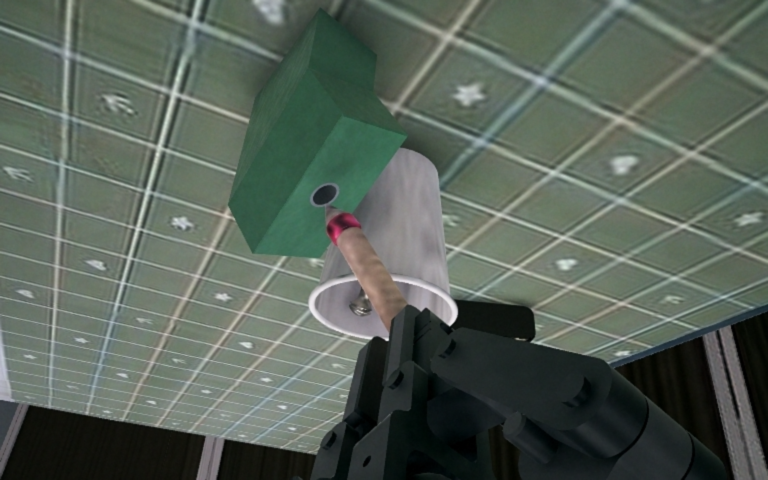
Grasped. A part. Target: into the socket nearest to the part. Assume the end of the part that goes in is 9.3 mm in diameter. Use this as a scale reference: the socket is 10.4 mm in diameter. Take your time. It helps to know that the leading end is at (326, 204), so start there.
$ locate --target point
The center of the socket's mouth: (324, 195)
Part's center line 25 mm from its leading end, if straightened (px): (355, 249)
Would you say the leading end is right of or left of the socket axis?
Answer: Left
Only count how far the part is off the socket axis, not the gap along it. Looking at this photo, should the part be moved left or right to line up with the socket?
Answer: It should be moved right.
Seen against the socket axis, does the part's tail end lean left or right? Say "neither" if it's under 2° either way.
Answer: neither
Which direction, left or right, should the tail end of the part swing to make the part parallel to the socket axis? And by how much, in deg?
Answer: 0°
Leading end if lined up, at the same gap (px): (332, 206)
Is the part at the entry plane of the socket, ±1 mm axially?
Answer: No
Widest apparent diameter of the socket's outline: 26 px
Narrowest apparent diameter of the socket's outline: 16 px
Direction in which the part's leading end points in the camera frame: [-0.47, -0.70, 0.53]
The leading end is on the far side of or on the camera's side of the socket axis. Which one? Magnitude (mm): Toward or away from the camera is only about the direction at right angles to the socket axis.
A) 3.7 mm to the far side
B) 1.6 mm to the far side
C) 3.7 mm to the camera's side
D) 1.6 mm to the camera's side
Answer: C
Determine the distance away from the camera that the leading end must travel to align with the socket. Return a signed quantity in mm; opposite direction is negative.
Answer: 3.7
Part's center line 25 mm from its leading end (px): (354, 249)
